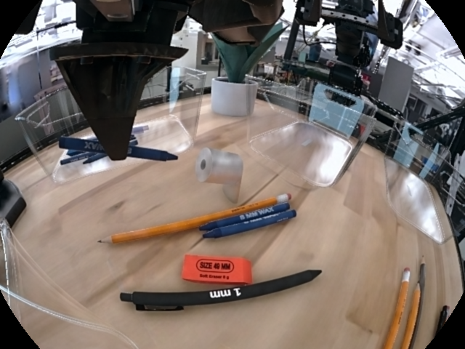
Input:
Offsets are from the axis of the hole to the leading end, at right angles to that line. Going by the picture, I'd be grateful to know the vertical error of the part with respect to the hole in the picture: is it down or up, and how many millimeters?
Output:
Up, 2 mm

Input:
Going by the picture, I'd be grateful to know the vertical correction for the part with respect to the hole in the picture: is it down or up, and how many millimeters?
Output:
Down, 2 mm
